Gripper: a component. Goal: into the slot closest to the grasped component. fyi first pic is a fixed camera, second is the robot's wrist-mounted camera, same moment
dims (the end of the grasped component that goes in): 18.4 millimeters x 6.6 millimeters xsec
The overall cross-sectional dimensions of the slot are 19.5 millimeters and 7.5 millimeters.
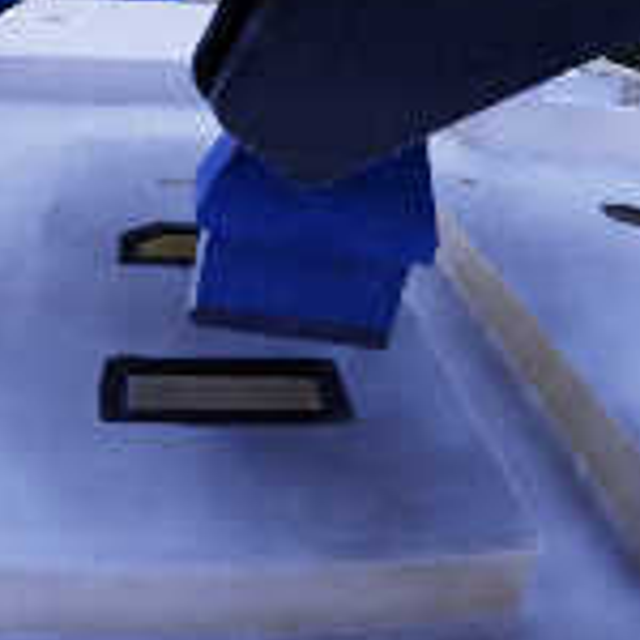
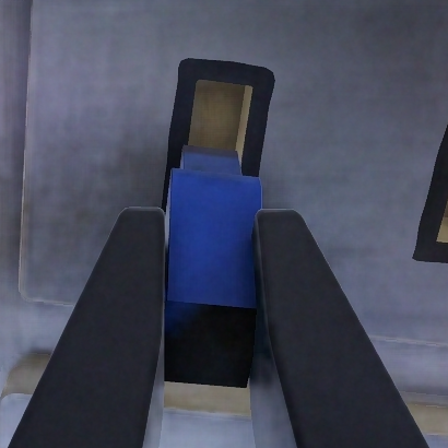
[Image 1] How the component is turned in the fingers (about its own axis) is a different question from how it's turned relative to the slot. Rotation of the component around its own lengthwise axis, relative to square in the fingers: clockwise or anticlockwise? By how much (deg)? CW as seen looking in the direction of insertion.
6° clockwise
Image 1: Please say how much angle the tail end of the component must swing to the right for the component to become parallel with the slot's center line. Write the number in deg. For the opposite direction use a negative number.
-7
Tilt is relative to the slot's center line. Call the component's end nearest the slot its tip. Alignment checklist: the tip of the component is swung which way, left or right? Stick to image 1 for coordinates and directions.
left
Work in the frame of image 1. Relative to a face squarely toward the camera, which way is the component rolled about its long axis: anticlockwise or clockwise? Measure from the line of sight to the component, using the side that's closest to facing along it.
anticlockwise
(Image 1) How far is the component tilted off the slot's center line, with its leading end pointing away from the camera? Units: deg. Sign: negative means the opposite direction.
-3
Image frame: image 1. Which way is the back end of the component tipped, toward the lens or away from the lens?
Away from the lens
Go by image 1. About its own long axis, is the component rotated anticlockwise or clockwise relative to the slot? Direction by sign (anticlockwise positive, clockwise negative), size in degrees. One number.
0
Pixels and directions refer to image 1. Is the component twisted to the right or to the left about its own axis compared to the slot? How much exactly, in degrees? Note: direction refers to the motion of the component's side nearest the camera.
0°
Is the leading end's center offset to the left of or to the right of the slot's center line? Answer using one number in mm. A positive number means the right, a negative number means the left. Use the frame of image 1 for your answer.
5.6
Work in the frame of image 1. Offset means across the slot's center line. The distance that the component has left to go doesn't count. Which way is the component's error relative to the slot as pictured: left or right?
Right
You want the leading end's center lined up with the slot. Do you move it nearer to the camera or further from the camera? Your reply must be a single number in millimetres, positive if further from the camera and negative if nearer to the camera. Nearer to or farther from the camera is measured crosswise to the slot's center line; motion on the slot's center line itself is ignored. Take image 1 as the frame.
0.6
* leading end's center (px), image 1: (286,322)
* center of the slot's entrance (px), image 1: (223,388)
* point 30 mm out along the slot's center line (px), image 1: (245,87)
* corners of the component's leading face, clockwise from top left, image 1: (188,294), (370,320), (386,351), (190,325)
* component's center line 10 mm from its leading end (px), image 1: (310,223)
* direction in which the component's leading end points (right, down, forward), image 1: [-0.25, 0.91, 0.34]
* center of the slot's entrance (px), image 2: (214,155)
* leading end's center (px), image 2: (200,215)
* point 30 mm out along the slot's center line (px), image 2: (225,247)
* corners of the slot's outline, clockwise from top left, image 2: (195,78), (254,85), (232,226), (177,220)
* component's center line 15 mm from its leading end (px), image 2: (204,283)
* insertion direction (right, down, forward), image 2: [-0.02, -0.39, 0.92]
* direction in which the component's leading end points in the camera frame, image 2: [-0.03, -0.51, 0.86]
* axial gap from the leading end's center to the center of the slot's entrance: 8.3 mm
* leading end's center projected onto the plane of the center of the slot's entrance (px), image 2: (199,192)
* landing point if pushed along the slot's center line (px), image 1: (279,396)
